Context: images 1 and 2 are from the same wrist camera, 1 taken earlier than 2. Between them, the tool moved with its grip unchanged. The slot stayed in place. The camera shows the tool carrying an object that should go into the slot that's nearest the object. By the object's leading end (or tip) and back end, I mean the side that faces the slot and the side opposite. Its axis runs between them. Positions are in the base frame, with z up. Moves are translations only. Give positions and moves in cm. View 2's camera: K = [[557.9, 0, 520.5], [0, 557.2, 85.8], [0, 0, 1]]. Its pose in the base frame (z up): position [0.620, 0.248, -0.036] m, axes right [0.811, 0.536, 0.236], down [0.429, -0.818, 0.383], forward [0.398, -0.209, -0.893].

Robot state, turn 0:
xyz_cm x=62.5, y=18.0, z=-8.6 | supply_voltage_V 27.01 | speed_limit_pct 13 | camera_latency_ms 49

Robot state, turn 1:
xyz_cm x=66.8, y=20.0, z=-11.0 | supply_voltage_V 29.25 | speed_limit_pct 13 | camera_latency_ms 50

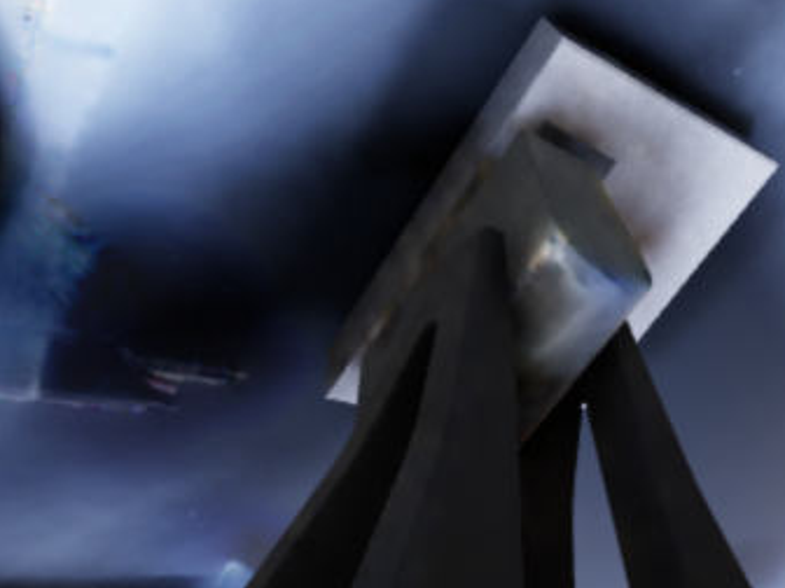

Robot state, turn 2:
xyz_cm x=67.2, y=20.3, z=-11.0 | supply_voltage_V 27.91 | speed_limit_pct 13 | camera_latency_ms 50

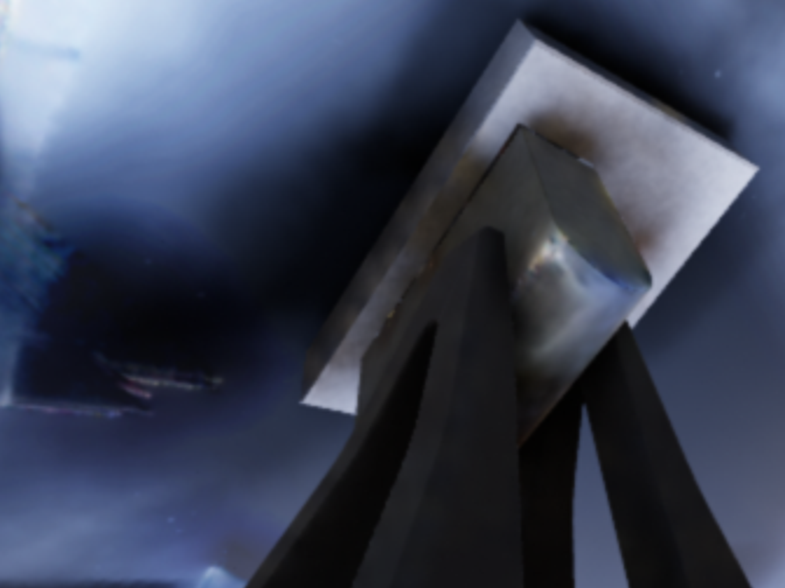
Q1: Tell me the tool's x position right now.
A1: 67.2
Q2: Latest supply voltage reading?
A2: 27.91 V
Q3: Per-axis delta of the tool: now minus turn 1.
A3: x=0.4, y=0.3, z=0.0
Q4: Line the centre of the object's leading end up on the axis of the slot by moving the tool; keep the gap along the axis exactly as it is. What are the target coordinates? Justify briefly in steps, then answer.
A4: Now at x=67.2, y=20.3, z=-11.0
Move by x=0.2, y=-0.2, z=0.0
x: 67.2 + 0.2 = 67.4
y: 20.3 - 0.2 = 20.1
z: -11.0 + 0.0 = -11.0
Final answer: x=67.4, y=20.1, z=-11.0
